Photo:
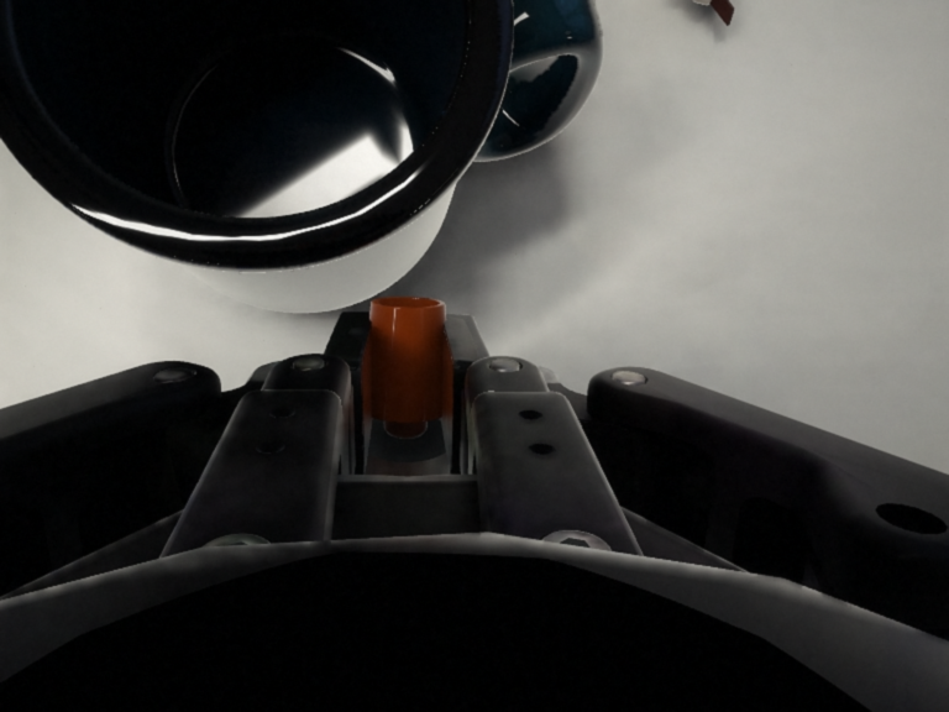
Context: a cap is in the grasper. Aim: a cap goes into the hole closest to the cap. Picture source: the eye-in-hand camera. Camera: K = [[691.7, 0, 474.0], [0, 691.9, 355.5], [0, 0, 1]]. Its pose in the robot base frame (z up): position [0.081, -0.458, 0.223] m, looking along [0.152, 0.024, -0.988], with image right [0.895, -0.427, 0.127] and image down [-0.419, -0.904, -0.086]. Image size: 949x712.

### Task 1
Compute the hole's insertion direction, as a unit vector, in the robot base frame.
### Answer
[-0.39, -0.79, -0.47]
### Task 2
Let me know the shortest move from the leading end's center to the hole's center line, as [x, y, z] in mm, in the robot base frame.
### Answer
[0.4, 0.6, -1.4]
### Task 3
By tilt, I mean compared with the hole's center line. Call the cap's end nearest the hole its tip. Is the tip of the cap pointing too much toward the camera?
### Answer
Yes
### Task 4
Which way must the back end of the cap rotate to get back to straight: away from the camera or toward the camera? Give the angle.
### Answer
Toward the camera, 10°
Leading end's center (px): (405, 433)
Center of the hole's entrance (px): (405, 435)
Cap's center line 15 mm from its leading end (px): (406, 365)
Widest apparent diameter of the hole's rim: 100 px
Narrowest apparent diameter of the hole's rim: 49 px
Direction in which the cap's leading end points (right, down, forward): [-0.04, 0.97, 0.22]
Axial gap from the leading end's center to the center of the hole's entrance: 1.6 mm
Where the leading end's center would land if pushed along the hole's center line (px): (405, 439)
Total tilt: 10°
